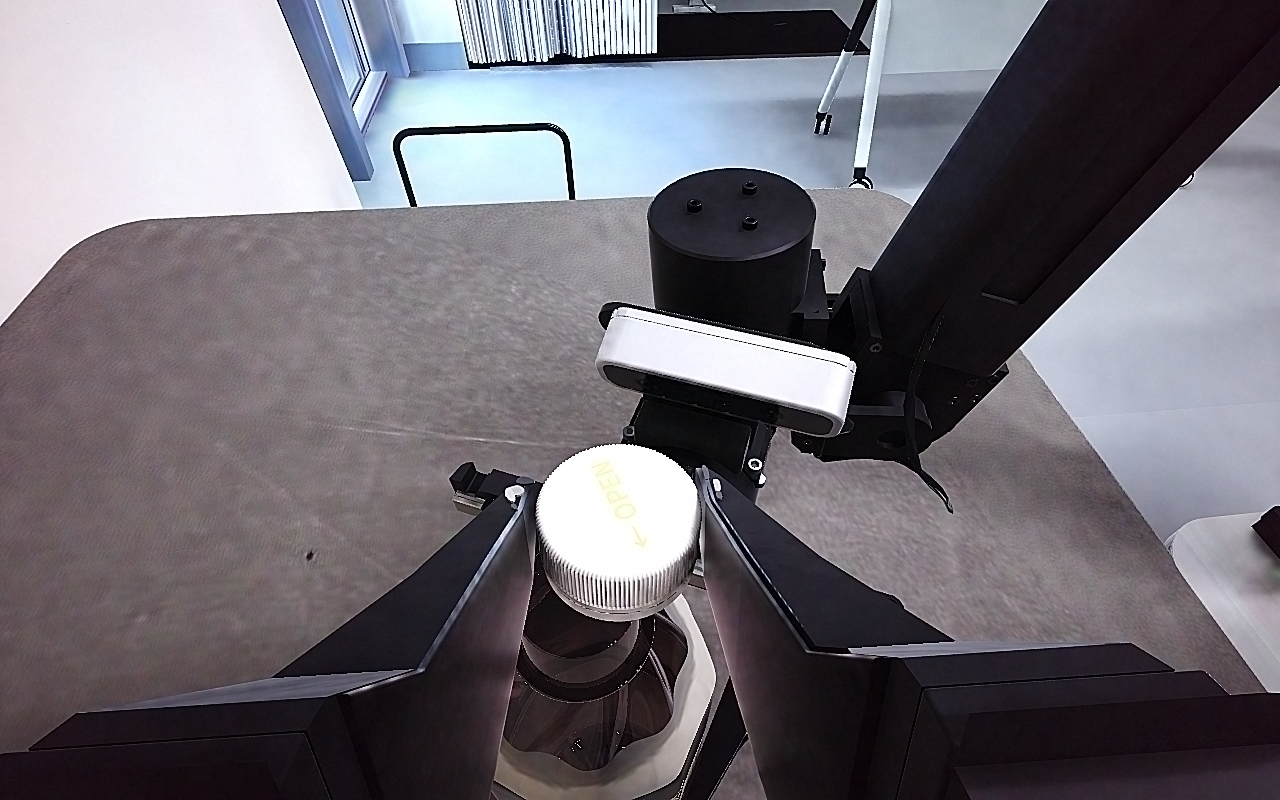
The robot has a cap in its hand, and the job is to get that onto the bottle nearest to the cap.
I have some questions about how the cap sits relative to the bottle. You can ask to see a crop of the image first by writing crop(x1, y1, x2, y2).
crop(420, 420, 800, 800)
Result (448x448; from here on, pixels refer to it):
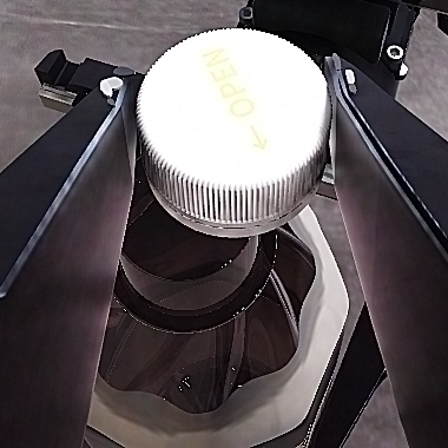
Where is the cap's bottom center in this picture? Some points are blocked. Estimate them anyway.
(235, 152)
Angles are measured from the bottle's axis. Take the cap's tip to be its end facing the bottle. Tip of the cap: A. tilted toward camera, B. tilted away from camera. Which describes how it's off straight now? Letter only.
A
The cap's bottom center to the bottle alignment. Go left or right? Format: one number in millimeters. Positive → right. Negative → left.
-9.2
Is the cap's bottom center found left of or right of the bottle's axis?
Right
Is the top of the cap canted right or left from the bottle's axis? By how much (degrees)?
1° right
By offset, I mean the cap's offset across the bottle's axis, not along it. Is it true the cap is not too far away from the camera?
No
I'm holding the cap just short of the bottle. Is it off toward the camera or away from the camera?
It's off away from the camera.
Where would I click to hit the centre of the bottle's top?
(184, 205)
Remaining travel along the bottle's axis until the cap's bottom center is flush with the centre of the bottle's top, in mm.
5.2 mm
